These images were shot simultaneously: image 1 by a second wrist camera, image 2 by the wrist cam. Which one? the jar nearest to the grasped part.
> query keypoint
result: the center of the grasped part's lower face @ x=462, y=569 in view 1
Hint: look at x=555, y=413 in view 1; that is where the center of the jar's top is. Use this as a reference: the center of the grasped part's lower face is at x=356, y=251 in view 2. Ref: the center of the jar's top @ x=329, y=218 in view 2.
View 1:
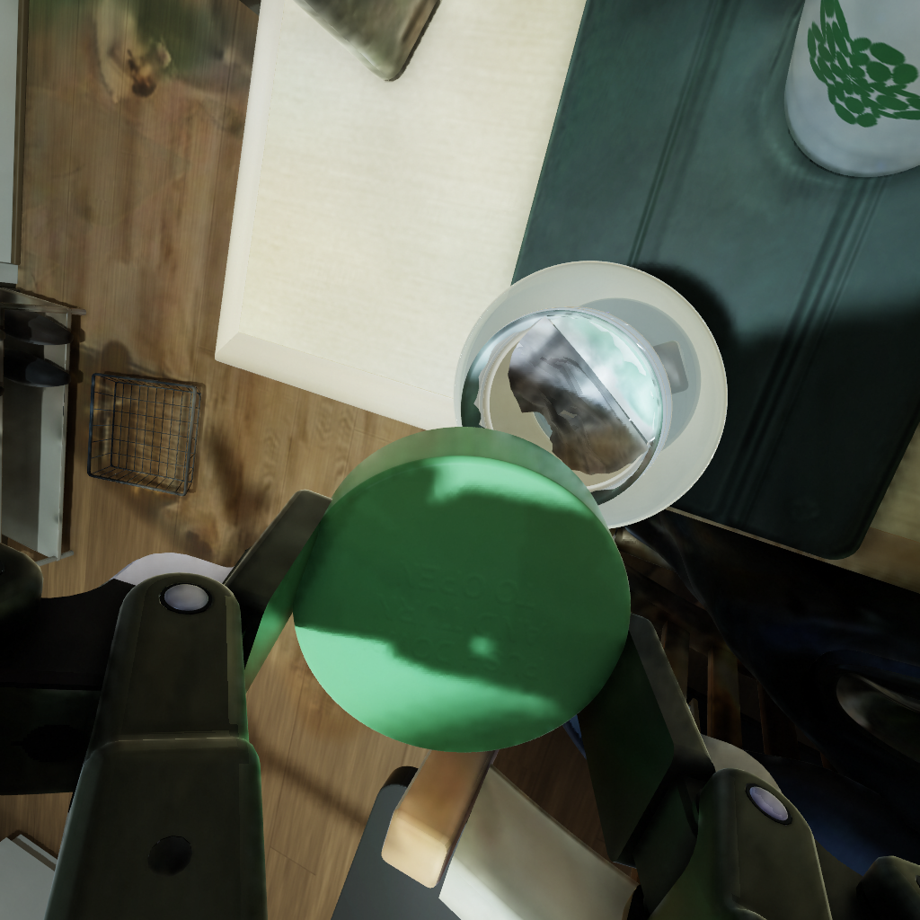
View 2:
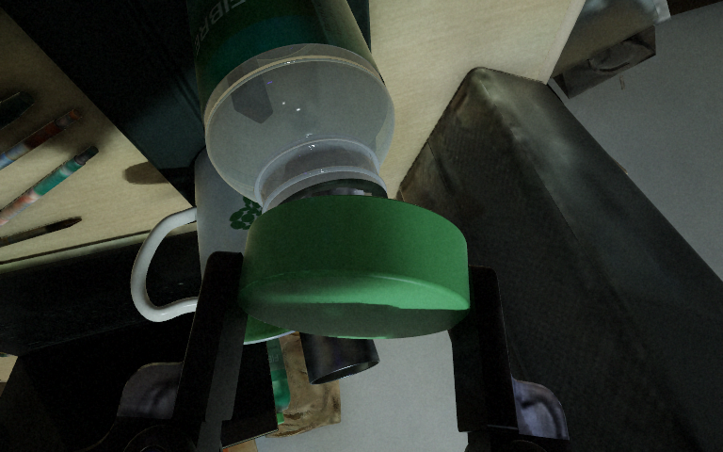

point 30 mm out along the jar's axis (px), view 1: x=527, y=428
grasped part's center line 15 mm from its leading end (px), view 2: x=353, y=303
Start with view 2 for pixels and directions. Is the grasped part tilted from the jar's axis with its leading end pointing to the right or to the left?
right
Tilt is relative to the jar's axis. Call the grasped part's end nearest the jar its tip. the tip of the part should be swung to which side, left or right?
left
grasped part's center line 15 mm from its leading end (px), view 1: x=460, y=609
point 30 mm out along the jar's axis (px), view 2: x=351, y=289
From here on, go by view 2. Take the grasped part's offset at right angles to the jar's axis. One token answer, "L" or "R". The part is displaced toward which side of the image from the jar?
R
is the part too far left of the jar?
no
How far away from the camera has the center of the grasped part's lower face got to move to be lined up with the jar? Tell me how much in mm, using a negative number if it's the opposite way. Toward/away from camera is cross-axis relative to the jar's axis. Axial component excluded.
31.8
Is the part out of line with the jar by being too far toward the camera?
Yes
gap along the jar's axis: 29.9 mm
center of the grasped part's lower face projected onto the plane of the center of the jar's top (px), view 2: x=329, y=168
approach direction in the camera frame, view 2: [-0.29, -0.85, 0.44]
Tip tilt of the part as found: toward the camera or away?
As found, the tip is tilted 3° away from the camera.
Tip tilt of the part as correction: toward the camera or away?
As correction, the tip should be tilted 3° toward the camera.
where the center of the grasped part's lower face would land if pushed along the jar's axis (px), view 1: x=501, y=528
